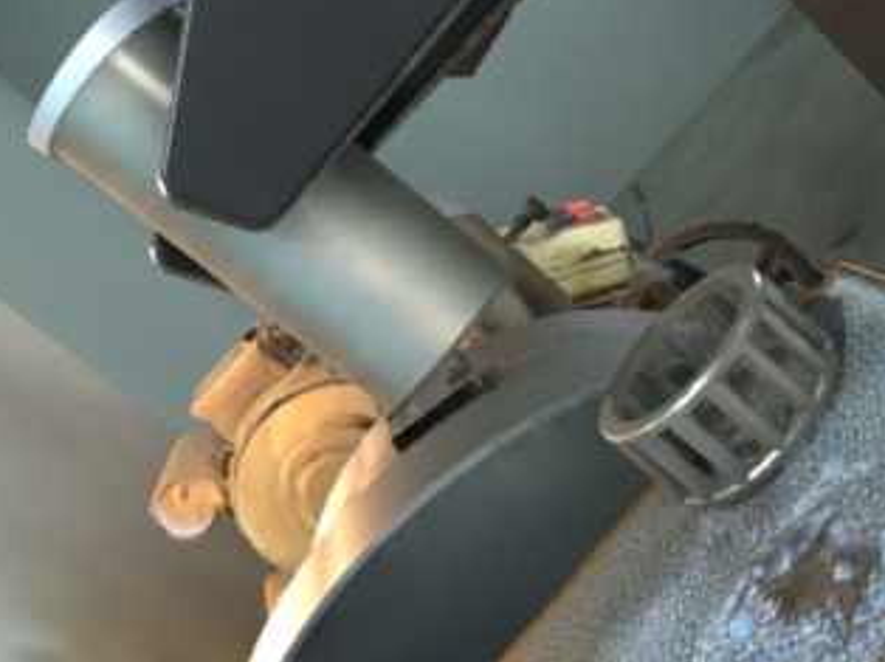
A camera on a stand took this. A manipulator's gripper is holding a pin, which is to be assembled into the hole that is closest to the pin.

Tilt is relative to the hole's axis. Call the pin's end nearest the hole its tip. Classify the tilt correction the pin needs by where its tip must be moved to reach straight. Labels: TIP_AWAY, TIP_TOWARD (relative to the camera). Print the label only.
TIP_AWAY

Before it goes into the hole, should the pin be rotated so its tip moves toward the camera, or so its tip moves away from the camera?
It should be rotated so its tip moves away from the camera.

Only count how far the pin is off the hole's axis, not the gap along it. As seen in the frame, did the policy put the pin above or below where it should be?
Below

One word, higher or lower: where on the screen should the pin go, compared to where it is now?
higher

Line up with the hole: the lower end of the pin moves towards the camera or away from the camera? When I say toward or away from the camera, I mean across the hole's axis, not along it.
Towards

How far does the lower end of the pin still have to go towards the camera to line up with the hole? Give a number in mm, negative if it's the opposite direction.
5.0
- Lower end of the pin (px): [455, 343]
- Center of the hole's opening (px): [675, 348]
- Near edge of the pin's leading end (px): [454, 350]
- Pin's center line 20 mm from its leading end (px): [306, 224]
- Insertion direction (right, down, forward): [0.70, 0.65, 0.31]
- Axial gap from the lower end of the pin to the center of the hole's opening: 17.8 mm
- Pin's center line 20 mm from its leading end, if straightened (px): [307, 221]
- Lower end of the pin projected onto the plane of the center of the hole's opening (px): [576, 442]
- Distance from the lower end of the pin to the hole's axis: 15.8 mm
